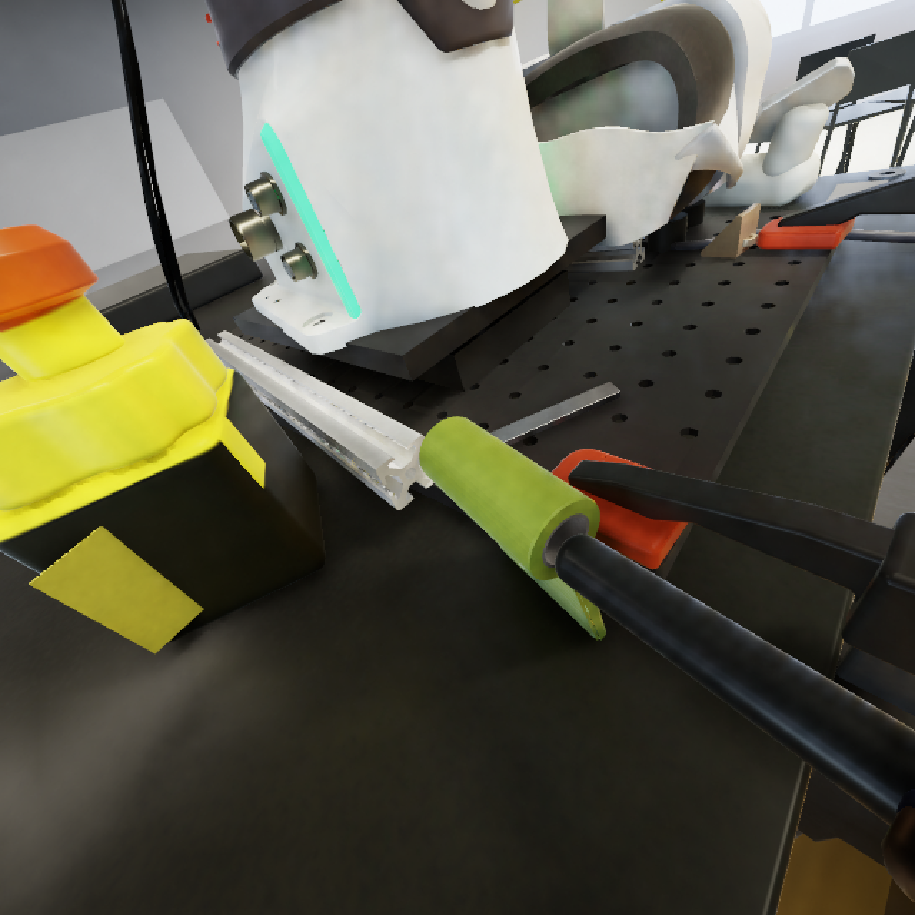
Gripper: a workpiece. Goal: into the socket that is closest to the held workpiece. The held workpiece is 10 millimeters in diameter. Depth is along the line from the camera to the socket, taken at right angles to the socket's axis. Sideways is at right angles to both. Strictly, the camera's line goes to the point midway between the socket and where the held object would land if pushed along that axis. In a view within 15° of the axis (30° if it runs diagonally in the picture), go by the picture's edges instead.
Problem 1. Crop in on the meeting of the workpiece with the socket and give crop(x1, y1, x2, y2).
crop(510, 460, 740, 690)
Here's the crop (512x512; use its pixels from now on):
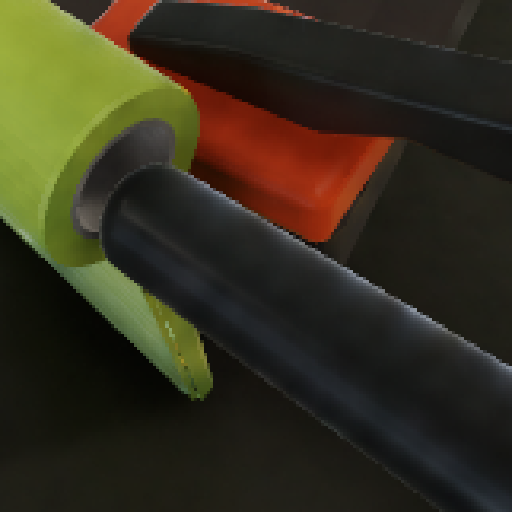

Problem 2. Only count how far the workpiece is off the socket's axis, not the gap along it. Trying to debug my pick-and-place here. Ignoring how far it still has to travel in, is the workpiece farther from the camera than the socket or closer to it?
Farther
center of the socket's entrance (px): (124, 179)
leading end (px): (124, 202)
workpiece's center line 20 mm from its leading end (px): (343, 350)
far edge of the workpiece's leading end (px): (144, 218)
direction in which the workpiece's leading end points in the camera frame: [-0.58, -0.35, 0.74]

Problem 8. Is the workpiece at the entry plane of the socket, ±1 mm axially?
yes
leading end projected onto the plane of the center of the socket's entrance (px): (119, 198)
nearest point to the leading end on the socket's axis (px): (129, 183)
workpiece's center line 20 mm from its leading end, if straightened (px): (330, 370)
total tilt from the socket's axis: 5°
